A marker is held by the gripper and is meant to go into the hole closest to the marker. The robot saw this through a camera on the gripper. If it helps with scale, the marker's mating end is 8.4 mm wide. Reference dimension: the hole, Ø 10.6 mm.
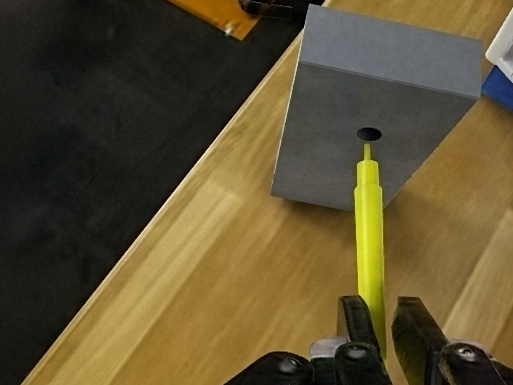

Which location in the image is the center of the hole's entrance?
(369, 134)
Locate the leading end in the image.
(366, 143)
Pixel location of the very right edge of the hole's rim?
(382, 135)
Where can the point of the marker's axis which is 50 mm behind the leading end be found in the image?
(370, 261)
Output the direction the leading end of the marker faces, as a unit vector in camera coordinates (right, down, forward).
[0.03, -0.94, 0.34]
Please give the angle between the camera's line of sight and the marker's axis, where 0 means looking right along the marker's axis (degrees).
61 deg
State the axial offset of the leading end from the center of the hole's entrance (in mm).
7.0 mm
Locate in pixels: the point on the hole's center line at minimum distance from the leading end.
(367, 148)
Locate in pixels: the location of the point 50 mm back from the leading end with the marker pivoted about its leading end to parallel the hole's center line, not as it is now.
(352, 260)
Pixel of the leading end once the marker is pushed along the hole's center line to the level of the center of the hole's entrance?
(368, 129)
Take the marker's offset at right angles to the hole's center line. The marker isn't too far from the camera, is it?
No, it isn't.
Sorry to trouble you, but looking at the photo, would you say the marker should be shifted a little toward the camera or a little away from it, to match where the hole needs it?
away
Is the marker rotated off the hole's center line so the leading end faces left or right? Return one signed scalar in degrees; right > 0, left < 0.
-8
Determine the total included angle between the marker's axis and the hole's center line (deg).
8 deg
